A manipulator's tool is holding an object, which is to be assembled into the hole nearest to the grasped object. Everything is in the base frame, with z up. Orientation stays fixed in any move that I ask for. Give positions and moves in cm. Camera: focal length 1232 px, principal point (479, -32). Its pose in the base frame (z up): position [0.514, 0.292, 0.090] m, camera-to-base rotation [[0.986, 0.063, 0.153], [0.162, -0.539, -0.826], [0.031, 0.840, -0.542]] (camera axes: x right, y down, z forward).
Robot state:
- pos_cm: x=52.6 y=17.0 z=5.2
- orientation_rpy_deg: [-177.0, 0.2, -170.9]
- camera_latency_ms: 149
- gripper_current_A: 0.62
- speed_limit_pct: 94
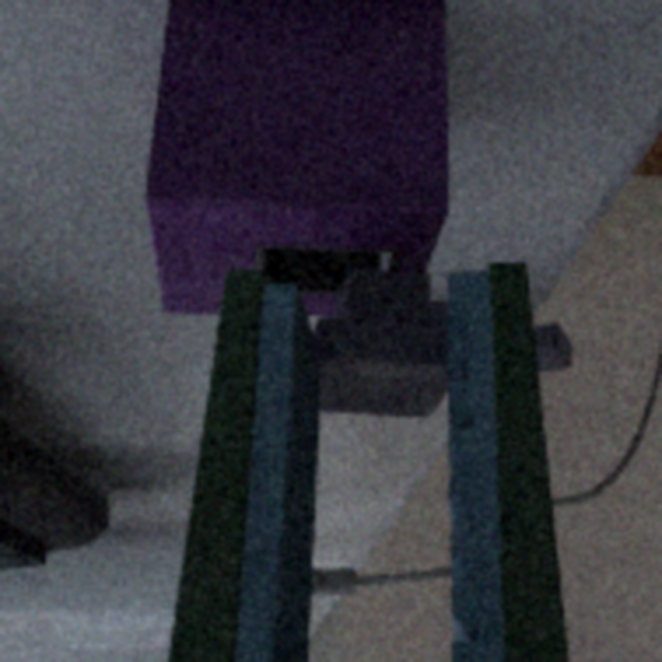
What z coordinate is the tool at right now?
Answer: 5.2 cm
